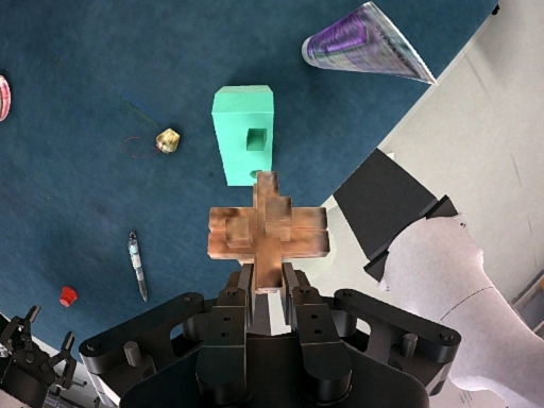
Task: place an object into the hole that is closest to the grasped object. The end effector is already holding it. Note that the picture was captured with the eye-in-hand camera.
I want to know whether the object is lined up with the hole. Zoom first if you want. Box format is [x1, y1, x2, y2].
[140, 40, 390, 290]
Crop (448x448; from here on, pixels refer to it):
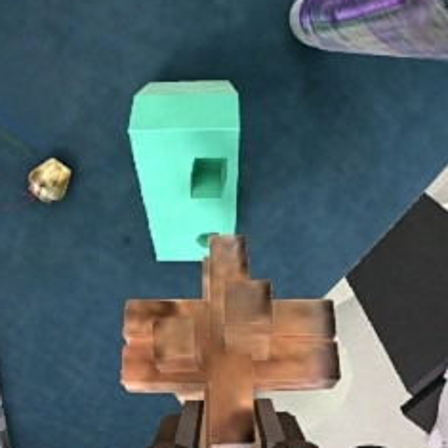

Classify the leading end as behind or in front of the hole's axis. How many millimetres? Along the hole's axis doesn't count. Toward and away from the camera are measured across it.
10 mm in front

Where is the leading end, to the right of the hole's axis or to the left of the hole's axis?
right

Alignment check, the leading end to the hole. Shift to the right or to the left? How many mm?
7 mm left
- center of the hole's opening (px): [208, 179]
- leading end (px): [224, 254]
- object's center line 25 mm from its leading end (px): [224, 314]
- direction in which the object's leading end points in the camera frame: [-0.02, -0.90, 0.44]
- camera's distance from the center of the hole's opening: 21.6 cm
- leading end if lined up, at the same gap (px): [207, 266]
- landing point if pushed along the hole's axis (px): [223, 164]
